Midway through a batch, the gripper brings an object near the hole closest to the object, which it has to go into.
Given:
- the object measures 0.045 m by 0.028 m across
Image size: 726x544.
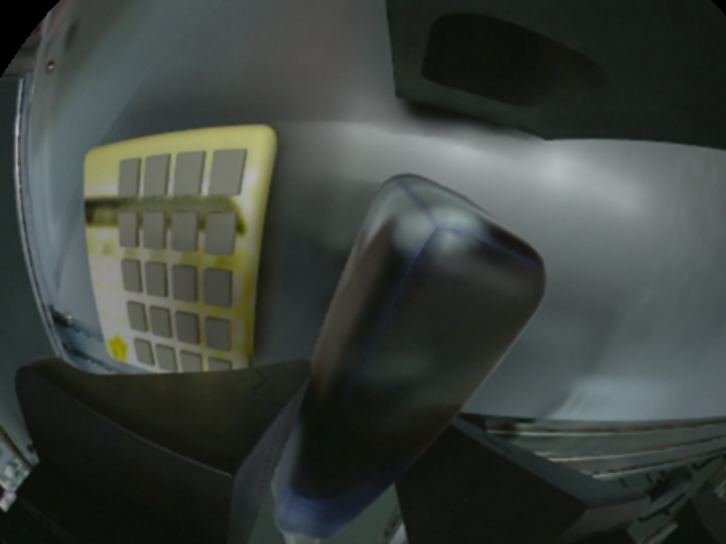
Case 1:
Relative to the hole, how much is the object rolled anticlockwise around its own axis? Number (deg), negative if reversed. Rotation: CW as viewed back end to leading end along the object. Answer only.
-11.0
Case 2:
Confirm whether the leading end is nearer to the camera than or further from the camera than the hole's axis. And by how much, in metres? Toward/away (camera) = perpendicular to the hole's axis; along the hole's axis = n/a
0.003 m nearer
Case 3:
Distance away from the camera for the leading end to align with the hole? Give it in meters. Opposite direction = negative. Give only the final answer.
0.003
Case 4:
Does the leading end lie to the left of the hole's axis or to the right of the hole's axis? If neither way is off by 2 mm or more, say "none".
none
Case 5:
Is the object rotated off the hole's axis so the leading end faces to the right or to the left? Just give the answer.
Right
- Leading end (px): (465, 200)
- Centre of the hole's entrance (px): (496, 72)
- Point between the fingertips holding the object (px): (355, 386)
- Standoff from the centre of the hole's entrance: 0.028 m
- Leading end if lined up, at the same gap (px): (467, 200)
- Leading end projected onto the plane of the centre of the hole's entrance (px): (496, 67)
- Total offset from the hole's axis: 0.003 m
